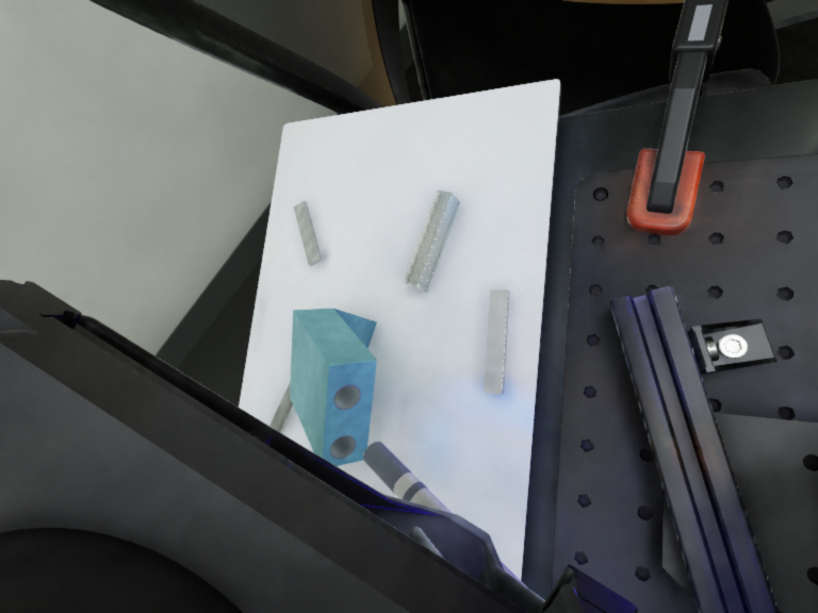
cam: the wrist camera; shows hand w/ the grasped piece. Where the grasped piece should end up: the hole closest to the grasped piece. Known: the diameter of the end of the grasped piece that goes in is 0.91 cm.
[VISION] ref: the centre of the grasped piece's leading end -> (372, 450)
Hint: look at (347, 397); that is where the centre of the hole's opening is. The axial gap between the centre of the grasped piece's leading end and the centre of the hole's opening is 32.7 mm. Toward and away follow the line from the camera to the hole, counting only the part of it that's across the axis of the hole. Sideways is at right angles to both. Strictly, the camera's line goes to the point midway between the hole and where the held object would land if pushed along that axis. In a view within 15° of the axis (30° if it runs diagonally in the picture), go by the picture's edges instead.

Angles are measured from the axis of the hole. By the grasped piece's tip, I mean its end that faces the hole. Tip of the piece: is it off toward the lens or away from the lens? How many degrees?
Toward the lens, 12.6°
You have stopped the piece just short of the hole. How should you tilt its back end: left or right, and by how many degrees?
Left, 10.4°
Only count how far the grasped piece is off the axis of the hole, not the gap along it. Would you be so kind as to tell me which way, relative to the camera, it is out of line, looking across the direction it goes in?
Away from the camera
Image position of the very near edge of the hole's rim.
(341, 388)
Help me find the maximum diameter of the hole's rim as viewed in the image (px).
27 px
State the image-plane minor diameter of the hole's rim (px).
21 px
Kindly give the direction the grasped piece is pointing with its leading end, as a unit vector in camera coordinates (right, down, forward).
[-0.64, -0.41, 0.65]
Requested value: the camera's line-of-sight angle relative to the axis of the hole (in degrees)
37.3°
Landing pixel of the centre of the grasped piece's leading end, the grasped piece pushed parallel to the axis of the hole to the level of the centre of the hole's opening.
(343, 404)
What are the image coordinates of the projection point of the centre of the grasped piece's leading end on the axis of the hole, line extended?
(376, 443)
